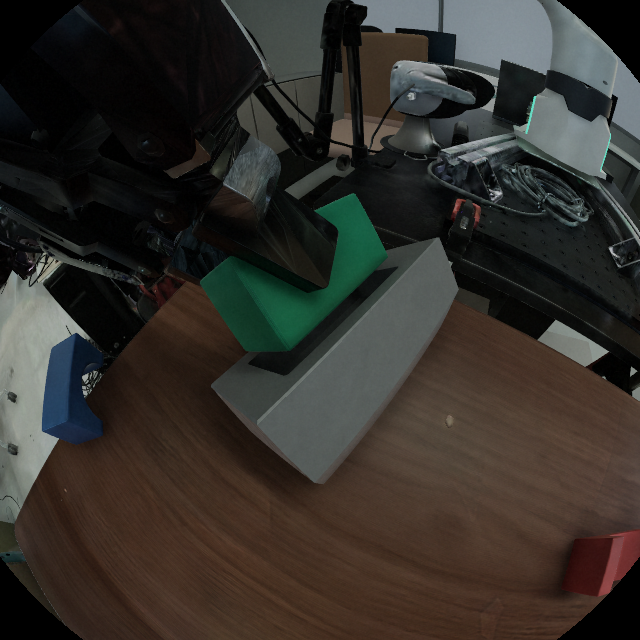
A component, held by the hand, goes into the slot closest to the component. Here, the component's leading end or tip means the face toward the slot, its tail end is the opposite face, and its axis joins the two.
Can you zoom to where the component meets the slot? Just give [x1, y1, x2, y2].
[200, 180, 470, 450]
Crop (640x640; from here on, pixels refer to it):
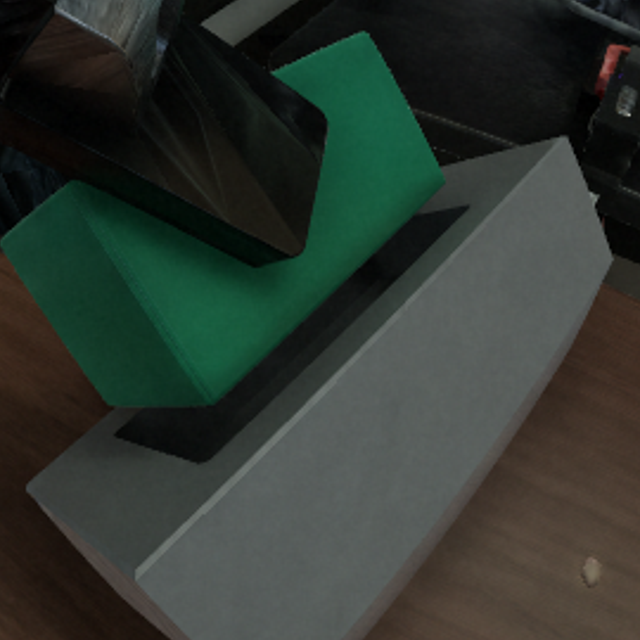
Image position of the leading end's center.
(291, 286)
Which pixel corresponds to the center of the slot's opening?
(298, 315)
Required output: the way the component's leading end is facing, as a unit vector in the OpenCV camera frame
[0.48, 0.82, 0.31]
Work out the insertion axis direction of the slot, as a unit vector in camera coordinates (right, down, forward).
[0.49, 0.81, 0.33]
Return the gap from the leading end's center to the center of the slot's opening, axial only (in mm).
4.2 mm
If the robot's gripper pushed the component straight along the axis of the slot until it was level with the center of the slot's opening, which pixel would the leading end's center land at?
(304, 308)
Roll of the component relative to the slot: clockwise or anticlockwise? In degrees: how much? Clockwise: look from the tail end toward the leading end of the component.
Anticlockwise, 6°
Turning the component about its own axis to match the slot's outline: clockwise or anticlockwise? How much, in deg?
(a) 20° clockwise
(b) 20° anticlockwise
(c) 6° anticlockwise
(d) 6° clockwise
d
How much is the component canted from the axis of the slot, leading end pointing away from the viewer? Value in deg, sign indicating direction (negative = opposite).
-1
